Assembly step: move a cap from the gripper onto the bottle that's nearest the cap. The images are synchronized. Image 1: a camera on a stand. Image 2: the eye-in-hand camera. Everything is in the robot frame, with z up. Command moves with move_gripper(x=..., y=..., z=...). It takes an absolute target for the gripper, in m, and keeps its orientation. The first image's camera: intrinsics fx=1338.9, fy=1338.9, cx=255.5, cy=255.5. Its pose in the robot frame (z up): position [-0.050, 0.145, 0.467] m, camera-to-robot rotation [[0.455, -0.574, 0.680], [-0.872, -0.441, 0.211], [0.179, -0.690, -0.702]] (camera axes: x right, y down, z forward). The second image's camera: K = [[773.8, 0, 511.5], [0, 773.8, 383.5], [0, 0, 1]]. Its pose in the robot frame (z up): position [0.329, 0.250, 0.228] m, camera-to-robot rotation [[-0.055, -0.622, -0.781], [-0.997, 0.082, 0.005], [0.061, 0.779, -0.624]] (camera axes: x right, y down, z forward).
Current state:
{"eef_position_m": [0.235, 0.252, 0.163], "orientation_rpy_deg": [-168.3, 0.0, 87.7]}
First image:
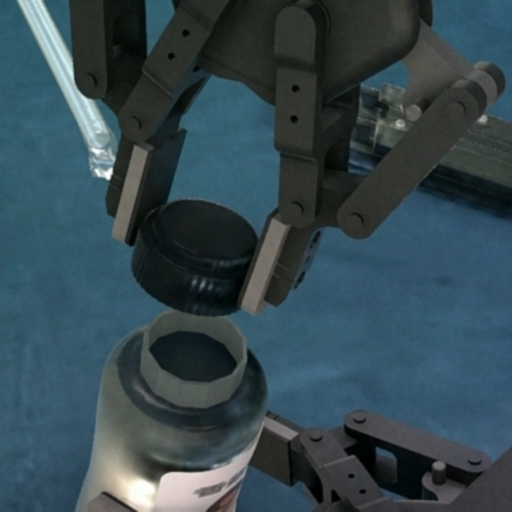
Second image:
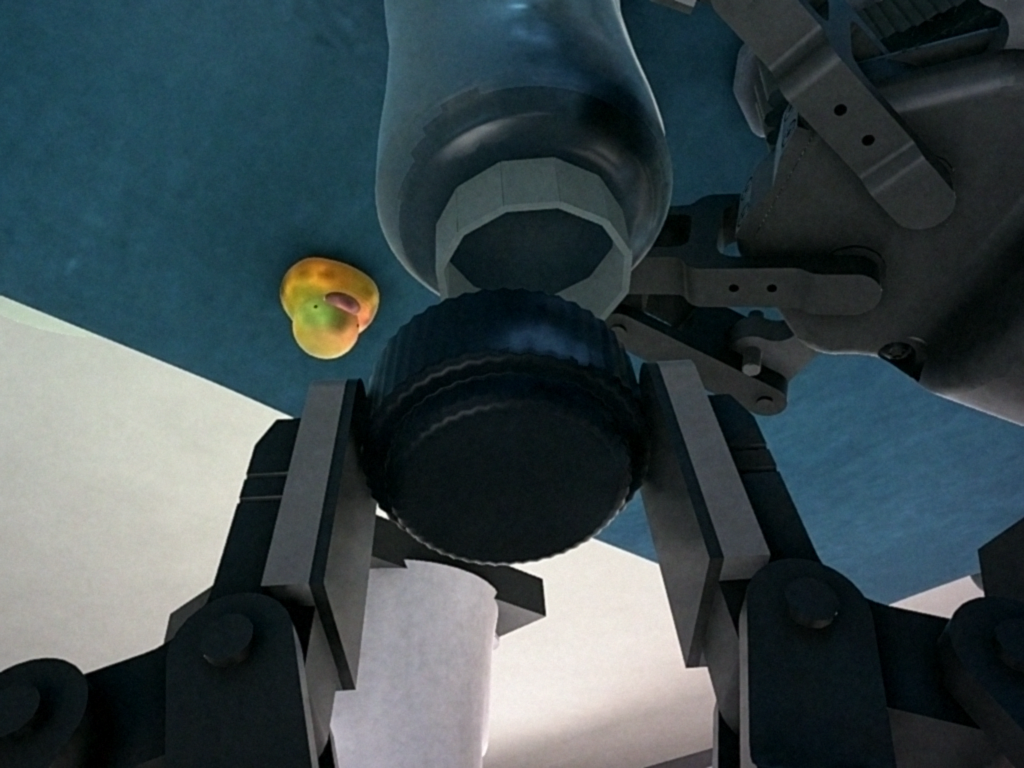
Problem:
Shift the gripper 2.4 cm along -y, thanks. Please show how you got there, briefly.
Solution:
Now at [0.235, 0.252, 0.163]
Move by [0.000, -0.024, 0.000]
x: 0.235 + 0.000 = 0.235
y: 0.252 - 0.024 = 0.228
z: 0.163 + 0.000 = 0.163
=> move_gripper(x=0.235, y=0.228, z=0.163)
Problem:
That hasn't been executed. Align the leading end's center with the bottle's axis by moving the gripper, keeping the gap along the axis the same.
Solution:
move_gripper(x=0.233, y=0.245, z=0.163)
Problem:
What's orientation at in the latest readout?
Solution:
[-168.3, 0.0, 87.7]
